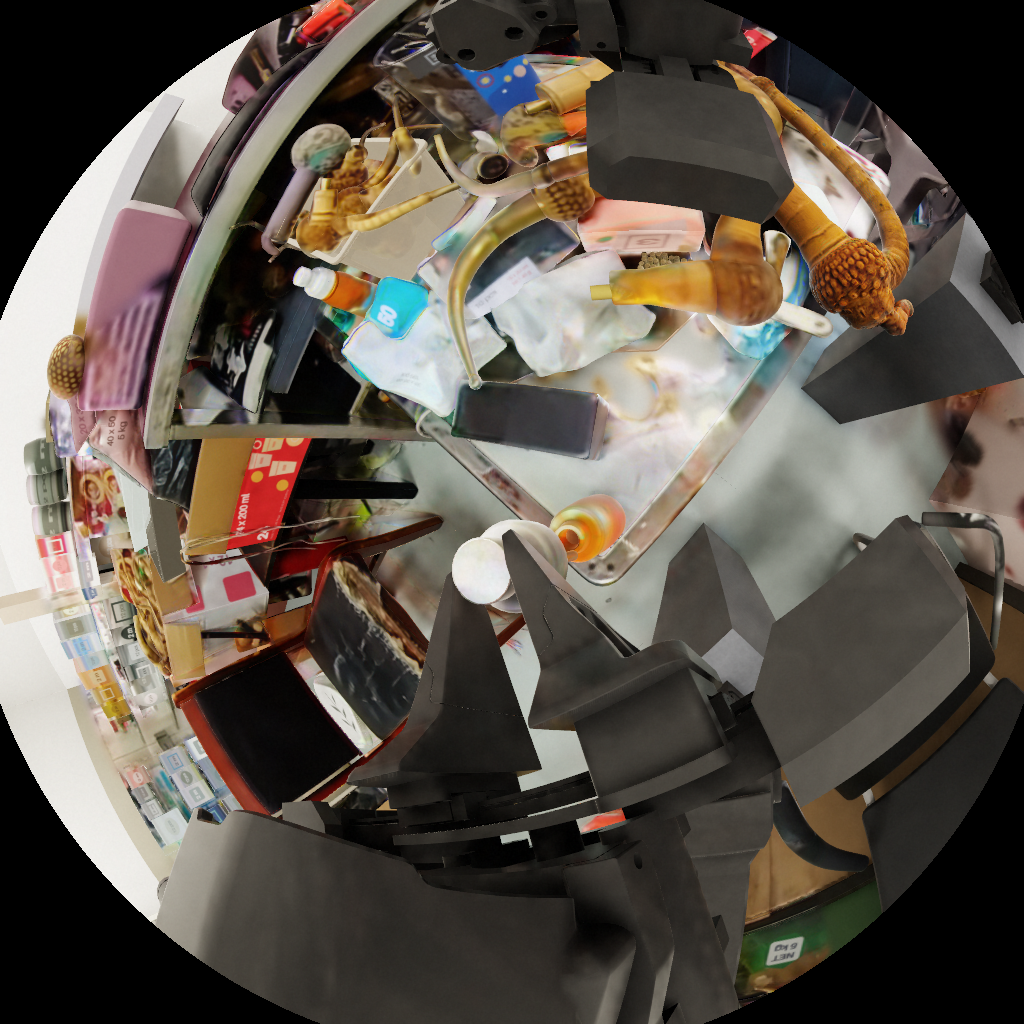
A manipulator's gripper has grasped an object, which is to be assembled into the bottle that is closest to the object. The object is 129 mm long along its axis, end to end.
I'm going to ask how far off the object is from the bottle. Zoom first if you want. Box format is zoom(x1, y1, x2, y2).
zoom(520, 520, 620, 620)
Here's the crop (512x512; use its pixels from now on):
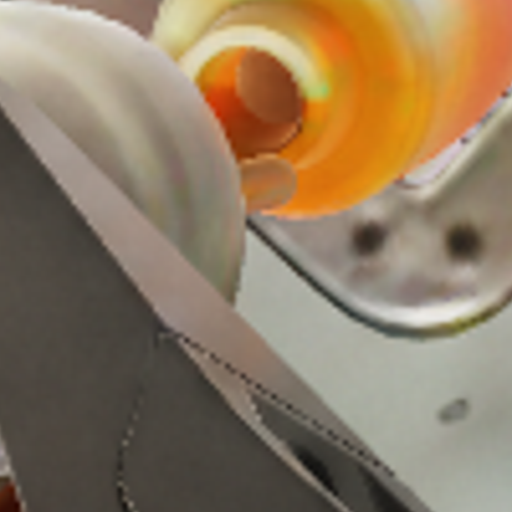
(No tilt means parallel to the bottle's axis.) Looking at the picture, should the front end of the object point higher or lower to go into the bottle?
higher
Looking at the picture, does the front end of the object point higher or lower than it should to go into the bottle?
lower
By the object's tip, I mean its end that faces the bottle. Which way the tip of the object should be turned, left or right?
It should be turned to the right.
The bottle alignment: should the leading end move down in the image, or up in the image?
Up
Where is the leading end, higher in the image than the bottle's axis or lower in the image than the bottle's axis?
Lower
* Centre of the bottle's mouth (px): (246, 102)
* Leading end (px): (273, 181)
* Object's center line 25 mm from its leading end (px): (219, 189)
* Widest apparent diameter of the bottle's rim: 113 px
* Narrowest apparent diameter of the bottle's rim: 105 px
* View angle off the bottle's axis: 21 deg
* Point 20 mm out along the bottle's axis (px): (195, 133)
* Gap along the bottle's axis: 4 mm
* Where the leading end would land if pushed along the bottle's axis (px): (282, 173)
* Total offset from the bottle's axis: 10 mm
